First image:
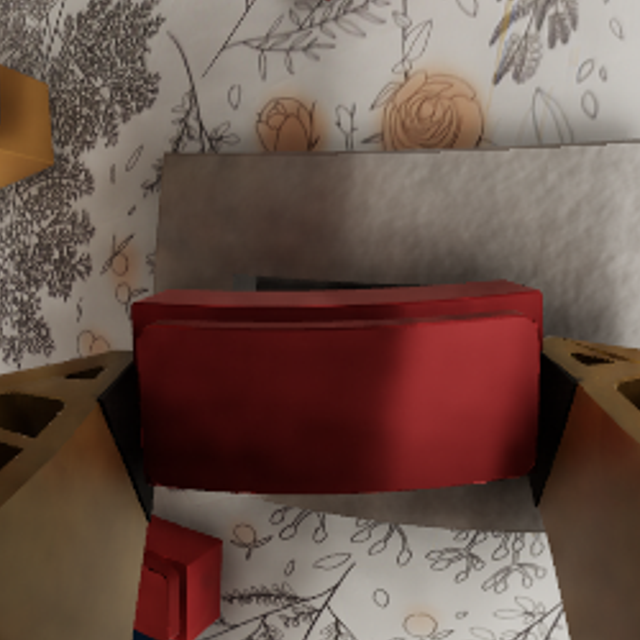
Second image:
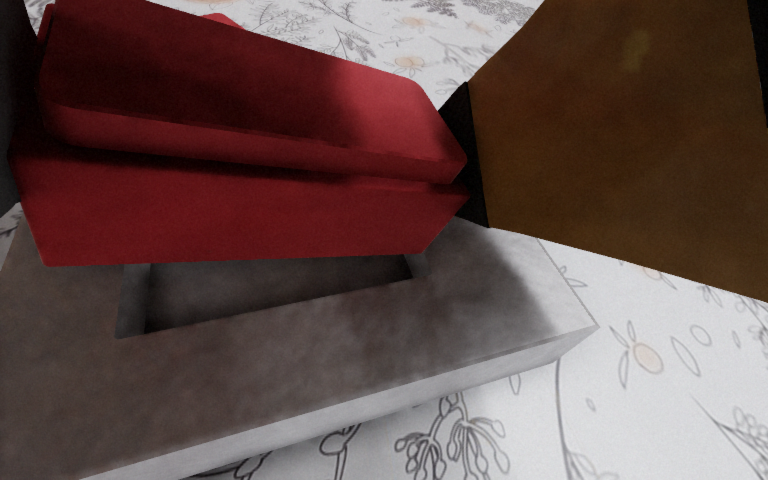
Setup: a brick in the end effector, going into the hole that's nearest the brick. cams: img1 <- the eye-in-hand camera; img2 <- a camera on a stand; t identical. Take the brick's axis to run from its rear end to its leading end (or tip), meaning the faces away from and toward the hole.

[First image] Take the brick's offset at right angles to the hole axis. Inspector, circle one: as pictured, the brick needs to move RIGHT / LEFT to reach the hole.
Right
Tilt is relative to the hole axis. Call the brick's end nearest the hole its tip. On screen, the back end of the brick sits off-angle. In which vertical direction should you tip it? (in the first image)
Up
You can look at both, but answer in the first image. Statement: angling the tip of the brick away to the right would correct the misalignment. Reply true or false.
true
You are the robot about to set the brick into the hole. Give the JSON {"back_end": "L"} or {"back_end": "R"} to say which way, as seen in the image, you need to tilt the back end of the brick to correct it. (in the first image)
{"back_end": "L"}
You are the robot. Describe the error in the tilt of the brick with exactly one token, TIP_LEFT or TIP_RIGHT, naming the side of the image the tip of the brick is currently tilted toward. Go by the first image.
TIP_LEFT
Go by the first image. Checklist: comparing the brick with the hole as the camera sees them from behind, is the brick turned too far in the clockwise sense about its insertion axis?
No
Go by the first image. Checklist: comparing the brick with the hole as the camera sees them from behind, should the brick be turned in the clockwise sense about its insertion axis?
Yes
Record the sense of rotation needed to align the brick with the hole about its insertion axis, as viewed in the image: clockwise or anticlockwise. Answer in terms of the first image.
clockwise
